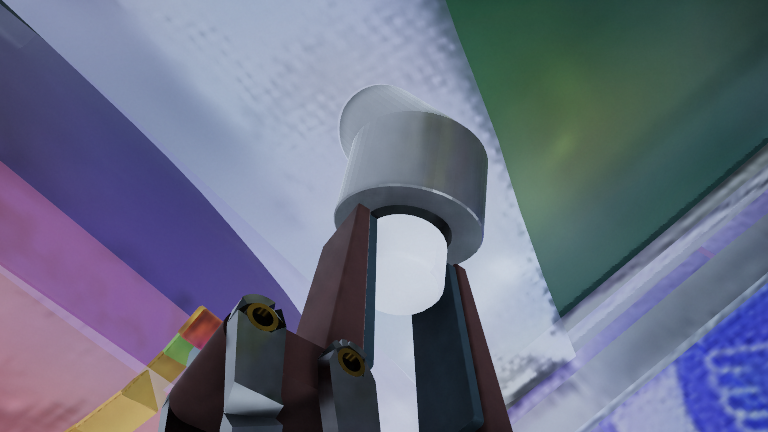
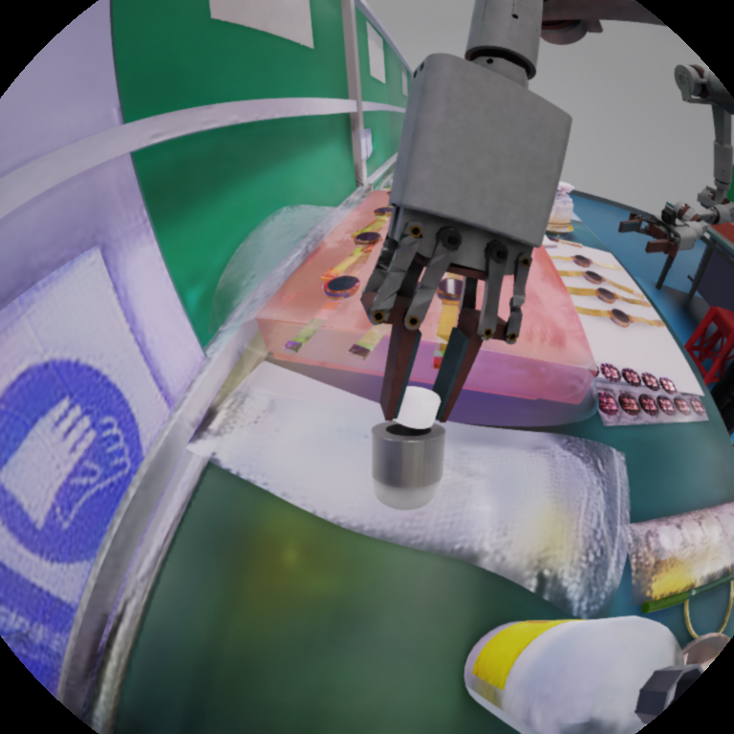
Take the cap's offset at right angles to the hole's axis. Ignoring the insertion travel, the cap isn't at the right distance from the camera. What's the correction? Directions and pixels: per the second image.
Move it farther from the camera.

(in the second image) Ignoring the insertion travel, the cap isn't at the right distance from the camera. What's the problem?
It's too close to the camera.

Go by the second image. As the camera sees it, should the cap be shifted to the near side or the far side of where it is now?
the far side

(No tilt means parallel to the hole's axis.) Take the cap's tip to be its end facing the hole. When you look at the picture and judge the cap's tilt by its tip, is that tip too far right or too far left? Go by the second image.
The tip is too far left.

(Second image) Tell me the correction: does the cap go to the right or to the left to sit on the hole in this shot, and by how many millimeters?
To the left, 2.5 millimeters

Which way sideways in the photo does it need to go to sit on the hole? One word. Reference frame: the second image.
left

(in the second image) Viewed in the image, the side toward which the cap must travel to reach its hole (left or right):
Left

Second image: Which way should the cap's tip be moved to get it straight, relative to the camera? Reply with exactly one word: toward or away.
toward

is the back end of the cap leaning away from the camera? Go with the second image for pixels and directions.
no

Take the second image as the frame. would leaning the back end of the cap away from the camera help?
yes
